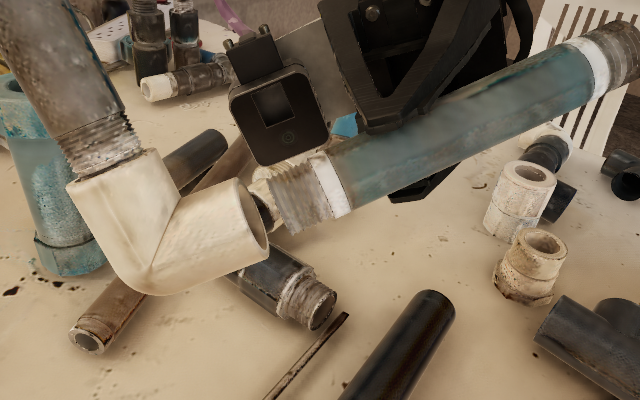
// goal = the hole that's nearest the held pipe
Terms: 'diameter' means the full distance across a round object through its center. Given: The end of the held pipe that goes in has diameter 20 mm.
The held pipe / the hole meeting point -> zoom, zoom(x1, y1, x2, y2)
zoom(200, 30, 570, 400)
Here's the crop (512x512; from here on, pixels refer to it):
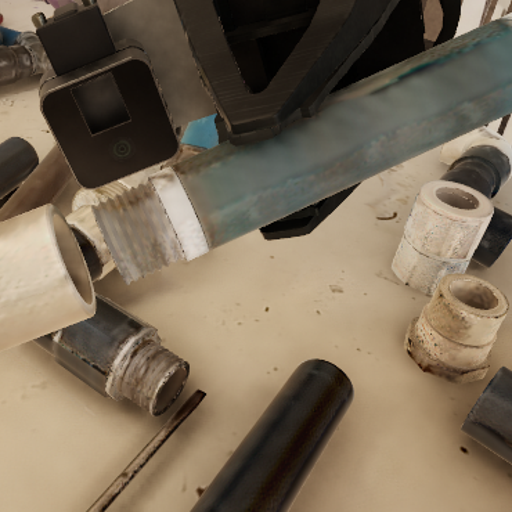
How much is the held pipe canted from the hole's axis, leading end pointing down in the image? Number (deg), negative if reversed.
3
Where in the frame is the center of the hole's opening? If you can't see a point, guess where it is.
[73, 259]
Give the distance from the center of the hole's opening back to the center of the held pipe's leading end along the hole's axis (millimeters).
9 mm
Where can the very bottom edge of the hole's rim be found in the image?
[90, 302]
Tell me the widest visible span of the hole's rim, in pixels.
93 px
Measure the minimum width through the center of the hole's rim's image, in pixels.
18 px
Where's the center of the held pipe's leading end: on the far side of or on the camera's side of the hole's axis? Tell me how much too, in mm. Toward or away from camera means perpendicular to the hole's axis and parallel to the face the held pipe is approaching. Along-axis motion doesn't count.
0 mm
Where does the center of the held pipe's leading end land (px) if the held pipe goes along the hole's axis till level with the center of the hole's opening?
[73, 259]
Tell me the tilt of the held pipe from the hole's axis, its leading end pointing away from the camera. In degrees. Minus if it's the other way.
-4
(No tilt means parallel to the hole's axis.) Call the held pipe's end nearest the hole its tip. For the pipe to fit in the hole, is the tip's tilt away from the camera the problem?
No
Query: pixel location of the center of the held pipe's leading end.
[109, 245]
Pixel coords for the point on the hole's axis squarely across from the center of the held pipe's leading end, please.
[109, 245]
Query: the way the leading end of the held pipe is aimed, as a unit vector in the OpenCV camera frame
[-0.91, 0.41, -0.03]
